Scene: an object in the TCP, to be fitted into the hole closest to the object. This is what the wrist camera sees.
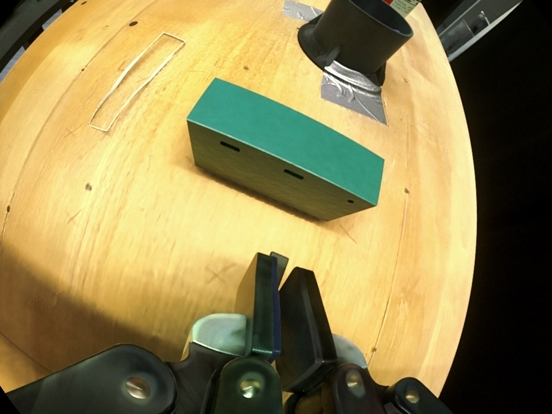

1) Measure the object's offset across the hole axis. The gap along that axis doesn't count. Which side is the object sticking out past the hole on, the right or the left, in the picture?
right
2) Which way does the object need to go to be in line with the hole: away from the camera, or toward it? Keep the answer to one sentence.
It needs to go away from the camera.
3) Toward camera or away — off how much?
2.3 mm toward the camera.
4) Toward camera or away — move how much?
2.3 mm away from the camera.
